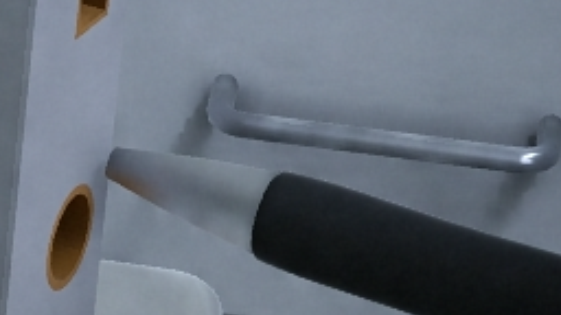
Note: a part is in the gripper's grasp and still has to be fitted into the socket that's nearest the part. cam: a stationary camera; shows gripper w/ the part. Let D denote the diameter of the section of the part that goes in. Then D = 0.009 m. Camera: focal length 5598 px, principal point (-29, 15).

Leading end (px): (111, 162)
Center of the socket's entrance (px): (70, 237)
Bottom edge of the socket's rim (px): (57, 281)
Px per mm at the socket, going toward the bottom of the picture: 9.3
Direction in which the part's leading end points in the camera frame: [-0.90, -0.30, 0.31]
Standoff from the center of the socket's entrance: 1.4 mm
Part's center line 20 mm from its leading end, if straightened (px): (282, 209)
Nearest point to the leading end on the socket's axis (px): (82, 240)
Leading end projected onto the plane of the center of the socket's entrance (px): (99, 158)
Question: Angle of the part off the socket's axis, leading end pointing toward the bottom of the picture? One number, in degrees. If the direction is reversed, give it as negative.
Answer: -3
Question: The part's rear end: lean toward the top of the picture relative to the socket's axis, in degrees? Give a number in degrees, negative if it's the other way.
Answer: -3
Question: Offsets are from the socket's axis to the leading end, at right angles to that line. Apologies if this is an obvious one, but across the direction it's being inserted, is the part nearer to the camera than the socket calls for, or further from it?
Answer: further
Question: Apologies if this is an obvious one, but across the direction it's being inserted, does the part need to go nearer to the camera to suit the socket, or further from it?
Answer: nearer
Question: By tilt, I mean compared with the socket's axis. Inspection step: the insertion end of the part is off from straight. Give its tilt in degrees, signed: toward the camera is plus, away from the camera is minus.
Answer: 4°
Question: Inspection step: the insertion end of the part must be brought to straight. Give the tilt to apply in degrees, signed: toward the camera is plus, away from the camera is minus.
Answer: -4°
